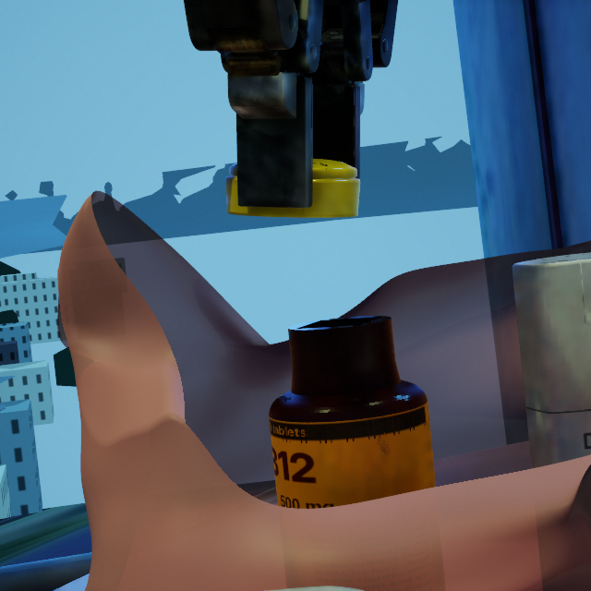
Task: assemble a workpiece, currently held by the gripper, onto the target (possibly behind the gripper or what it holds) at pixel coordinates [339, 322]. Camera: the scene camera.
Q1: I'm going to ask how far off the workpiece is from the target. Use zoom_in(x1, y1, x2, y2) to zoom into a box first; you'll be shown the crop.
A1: zoom_in(90, 110, 430, 450)
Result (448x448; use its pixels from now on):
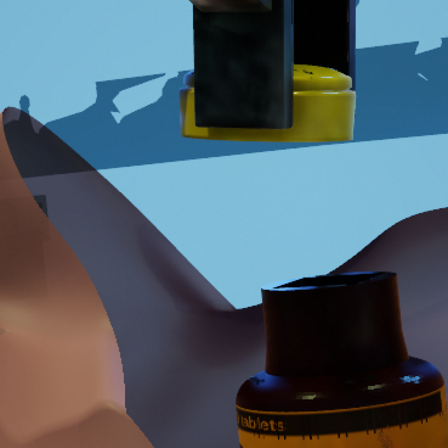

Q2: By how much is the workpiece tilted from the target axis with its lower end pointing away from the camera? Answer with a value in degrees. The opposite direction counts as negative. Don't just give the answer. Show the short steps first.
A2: If it were straight, the workpiece would be seen about 89° from end-on
It's seen about 87° from end-on
Its tail end leans 89 - 87 = 2° towards the camera, so its lower end points away from the camera
=> 2

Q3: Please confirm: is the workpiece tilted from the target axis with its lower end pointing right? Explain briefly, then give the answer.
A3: Lower end at (266, 137)
10 mm back along its center line: (267, 94)
If it were straight, that would be at (262, 94)
The difference has a component of 5.2 px right
At about 4.31 px/mm, that's 5.2 / 4.31 = 1.2 mm
Its tail end leans asin(1.2 / 10) = 7° that way, so its lower end points left
=> No

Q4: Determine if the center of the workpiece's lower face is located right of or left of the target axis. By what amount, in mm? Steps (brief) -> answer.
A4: Lower end at (266, 137), target at (328, 280)
Gap along the axis ≈ 34.2 mm
Pushed straight on, it lands at (281, 283)
Its miss has a component of 47.4 px left
Scale that way ≈ 4.29 px/mm
Offset = 47.4 / 4.29 = 11.0 mm
=> Left, 11.0 mm

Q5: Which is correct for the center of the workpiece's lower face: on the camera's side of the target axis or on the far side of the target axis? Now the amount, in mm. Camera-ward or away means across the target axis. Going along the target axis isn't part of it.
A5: Hard to tell from this view: somewhere between 2.0 mm to the camera's side and 10.0 mm to the far side. I'd look again from closer, or from another side.

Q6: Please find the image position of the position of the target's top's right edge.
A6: (397, 273)

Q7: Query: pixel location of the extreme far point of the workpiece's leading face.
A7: (267, 133)
